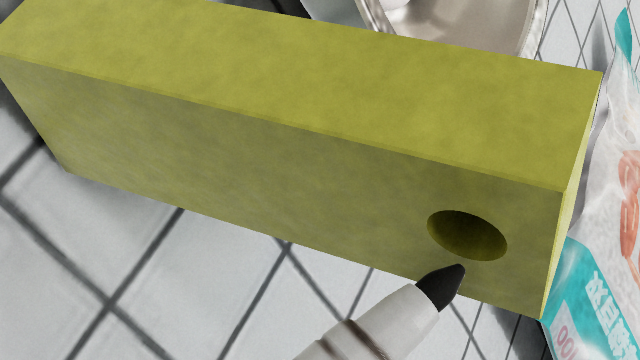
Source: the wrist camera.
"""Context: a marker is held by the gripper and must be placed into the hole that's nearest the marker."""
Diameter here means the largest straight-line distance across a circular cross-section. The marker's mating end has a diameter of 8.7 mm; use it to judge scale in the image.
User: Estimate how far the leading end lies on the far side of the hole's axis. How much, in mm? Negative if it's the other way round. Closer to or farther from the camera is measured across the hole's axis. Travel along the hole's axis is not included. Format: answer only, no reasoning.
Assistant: 2.2
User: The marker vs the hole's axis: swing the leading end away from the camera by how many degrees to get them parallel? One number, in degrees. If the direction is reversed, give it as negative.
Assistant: 10
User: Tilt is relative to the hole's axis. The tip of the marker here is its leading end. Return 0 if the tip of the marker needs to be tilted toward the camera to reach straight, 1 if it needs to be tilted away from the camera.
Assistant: 1
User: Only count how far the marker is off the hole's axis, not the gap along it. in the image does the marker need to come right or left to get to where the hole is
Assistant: left
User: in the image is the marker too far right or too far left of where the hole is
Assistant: too far right
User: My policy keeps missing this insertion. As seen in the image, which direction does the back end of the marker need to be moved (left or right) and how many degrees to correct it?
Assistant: Right, 26 degrees
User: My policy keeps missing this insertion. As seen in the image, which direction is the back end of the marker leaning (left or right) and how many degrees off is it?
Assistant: Left, 26 degrees
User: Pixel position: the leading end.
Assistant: [462, 266]
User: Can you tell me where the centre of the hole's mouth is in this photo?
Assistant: [466, 236]
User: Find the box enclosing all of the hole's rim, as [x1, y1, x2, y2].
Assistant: [426, 210, 507, 261]
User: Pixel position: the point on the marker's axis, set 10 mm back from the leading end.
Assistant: [413, 309]
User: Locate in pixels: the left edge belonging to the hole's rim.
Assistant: [426, 221]
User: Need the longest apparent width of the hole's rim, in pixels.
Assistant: 85
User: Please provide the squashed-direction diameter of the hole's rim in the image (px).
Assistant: 43
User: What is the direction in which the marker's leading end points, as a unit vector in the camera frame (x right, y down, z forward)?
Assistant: [0.76, -0.60, 0.23]
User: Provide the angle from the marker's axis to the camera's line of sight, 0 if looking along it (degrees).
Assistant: 73
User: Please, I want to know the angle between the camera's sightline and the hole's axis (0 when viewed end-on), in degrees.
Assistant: 59
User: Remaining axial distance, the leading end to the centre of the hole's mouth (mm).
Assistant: 3.9 mm
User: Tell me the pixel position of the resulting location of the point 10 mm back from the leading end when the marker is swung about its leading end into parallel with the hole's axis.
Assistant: [440, 324]
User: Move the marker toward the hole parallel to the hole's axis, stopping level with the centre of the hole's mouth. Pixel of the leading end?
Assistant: [470, 246]
